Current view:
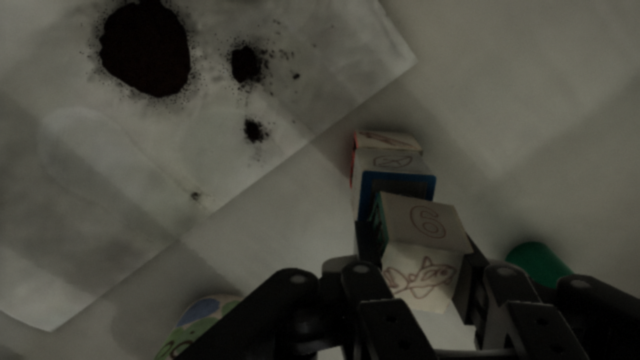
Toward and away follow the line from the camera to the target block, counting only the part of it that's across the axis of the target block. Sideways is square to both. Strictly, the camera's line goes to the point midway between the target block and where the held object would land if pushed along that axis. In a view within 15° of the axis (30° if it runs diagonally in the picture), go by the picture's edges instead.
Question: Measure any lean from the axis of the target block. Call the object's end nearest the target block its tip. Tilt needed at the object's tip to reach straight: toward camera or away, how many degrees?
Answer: Away, 8°

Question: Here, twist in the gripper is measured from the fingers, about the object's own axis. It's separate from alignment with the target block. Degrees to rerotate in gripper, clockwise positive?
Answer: -12°

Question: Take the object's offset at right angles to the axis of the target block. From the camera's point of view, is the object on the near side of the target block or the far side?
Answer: The far side.

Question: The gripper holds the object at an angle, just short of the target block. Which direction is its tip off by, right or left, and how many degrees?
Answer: Right, 4 degrees

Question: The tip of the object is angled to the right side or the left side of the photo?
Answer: It is angled to the right side.

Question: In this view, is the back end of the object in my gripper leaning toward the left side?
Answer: Yes

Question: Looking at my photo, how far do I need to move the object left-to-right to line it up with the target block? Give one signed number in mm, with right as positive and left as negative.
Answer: -0.6 mm

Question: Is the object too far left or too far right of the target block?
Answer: right

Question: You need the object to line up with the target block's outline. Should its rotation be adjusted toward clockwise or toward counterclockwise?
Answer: It should be adjusted toward counterclockwise.

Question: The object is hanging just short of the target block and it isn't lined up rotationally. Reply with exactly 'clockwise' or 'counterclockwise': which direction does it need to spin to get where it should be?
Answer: counterclockwise

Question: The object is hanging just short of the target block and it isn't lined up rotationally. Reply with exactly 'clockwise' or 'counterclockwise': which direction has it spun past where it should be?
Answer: clockwise
